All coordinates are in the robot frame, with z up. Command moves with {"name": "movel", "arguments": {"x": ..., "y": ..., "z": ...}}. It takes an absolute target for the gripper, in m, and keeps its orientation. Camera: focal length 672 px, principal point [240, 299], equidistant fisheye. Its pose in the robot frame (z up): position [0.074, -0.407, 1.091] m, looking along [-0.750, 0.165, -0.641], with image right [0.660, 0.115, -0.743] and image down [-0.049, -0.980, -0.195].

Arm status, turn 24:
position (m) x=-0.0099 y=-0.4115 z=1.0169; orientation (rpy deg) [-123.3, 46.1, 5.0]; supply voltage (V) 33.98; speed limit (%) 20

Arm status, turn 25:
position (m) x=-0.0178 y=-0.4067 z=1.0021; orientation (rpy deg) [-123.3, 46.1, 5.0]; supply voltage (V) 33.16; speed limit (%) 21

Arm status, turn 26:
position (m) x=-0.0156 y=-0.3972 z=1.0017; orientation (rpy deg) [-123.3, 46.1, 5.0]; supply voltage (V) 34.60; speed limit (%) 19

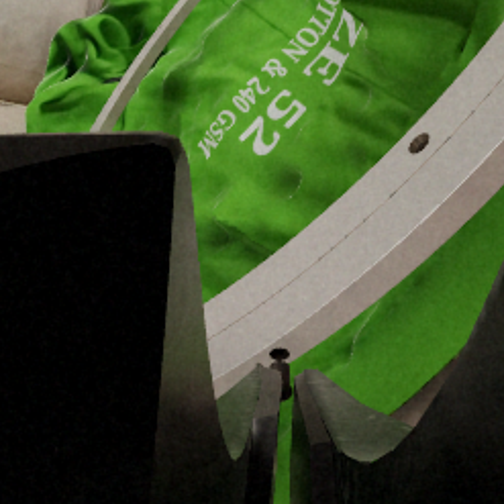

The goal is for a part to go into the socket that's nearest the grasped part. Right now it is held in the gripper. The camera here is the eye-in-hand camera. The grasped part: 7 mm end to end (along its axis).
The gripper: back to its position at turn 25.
{"name": "movel", "arguments": {"x": -0.0178, "y": -0.4067, "z": 1.0021}}
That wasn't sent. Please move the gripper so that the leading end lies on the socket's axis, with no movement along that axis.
{"name": "movel", "arguments": {"x": -0.0188, "y": -0.4006, "z": 0.9978}}
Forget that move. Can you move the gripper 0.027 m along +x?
{"name": "movel", "arguments": {"x": 0.0114, "y": -0.3972, "z": 1.0017}}
